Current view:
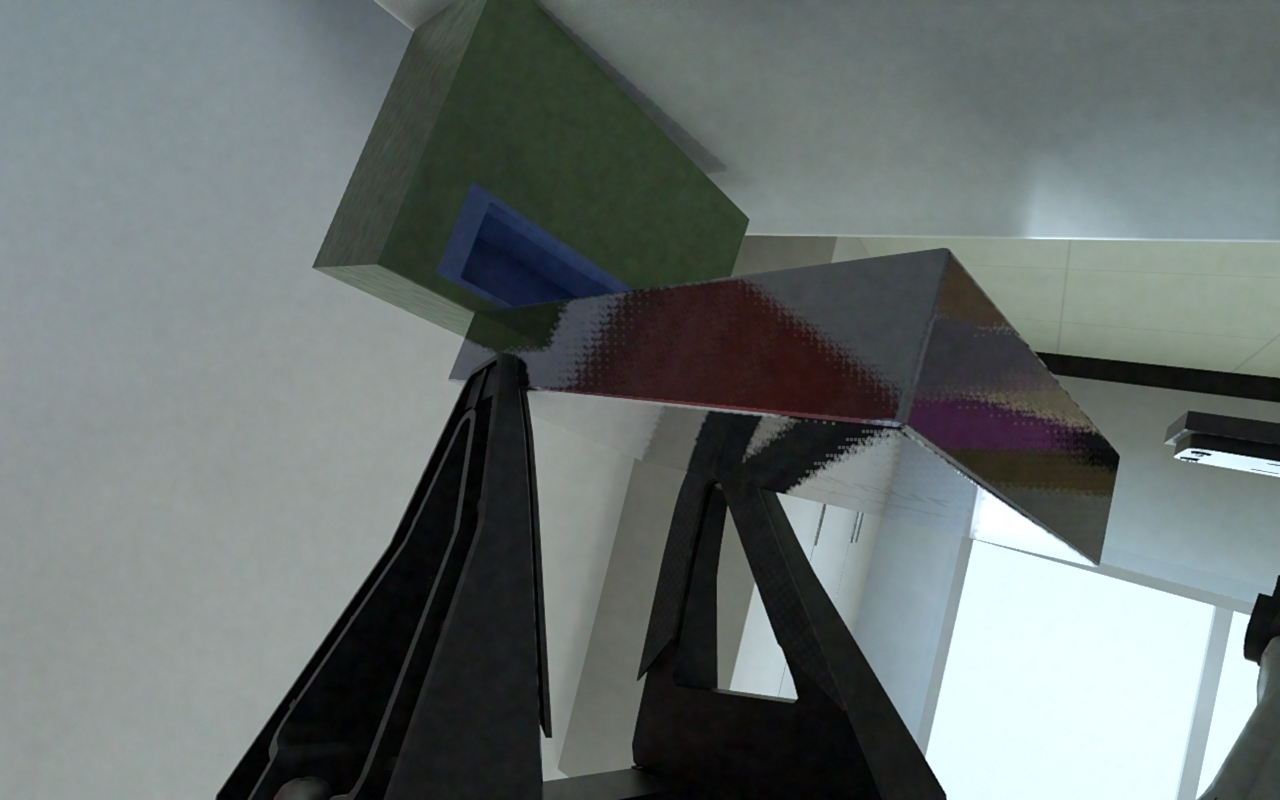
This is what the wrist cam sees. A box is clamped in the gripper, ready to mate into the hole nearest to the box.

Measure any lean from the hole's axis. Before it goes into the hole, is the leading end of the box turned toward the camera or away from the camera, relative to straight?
away

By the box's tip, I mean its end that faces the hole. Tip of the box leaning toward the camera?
No

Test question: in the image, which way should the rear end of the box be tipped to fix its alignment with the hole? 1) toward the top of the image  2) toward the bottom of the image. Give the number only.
2

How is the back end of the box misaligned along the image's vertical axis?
Tilted up

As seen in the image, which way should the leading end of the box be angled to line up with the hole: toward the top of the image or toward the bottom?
top

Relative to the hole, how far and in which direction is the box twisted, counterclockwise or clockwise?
It's twisted 2° clockwise.

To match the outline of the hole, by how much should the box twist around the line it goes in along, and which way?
Anticlockwise, 2°.

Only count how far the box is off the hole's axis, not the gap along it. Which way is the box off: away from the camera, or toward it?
toward

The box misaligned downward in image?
Yes

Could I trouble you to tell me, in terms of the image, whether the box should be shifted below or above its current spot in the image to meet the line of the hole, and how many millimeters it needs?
Above, 24.0 mm
